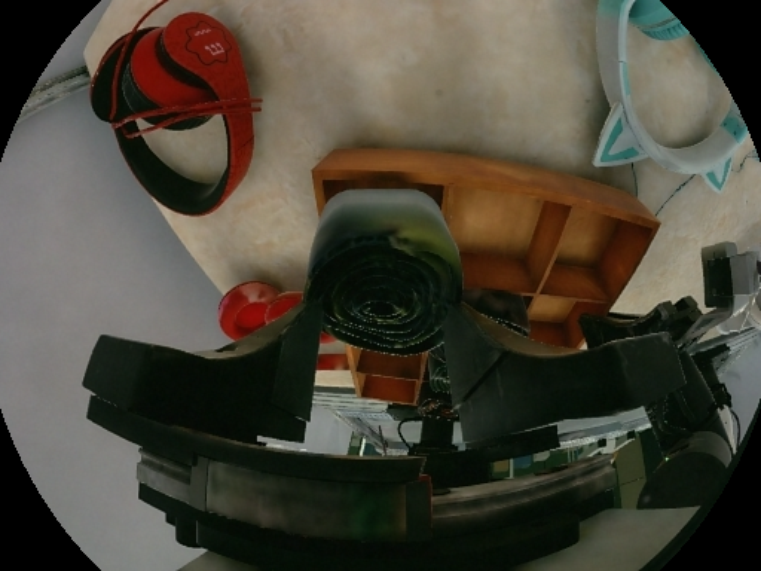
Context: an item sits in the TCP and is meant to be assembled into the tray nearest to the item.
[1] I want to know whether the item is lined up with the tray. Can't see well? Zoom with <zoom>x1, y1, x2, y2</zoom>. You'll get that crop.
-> <zoom>240, 170, 510, 440</zoom>
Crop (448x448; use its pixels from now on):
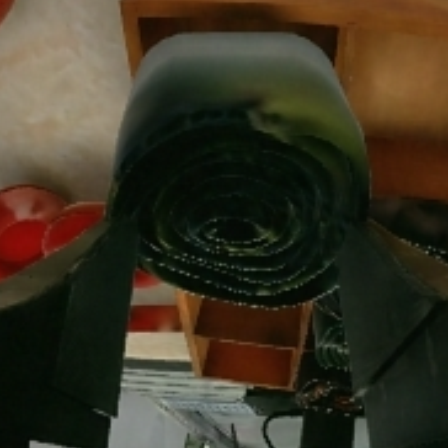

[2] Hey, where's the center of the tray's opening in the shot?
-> (241, 108)

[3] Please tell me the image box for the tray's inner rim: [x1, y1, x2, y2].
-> [136, 16, 348, 188]

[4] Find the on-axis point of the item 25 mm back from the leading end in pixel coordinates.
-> (235, 159)

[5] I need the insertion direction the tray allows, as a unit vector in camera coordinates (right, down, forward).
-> [0.17, -0.69, 0.70]

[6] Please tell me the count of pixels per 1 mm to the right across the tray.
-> 2.4

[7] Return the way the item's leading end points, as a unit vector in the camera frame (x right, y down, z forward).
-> [0.01, -0.68, 0.74]

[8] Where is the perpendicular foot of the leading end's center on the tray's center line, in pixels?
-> (237, 120)

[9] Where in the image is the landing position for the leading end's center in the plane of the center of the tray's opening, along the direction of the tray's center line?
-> (239, 108)

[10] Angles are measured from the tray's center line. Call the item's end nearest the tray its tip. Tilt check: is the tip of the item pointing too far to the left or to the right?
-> left

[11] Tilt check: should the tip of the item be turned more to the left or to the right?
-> right

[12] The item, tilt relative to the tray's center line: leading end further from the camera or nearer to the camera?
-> Further

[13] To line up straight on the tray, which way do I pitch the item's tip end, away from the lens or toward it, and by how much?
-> Toward the lens, 4°

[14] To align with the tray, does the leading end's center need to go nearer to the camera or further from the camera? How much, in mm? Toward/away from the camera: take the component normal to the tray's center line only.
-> Nearer, 0.5 mm
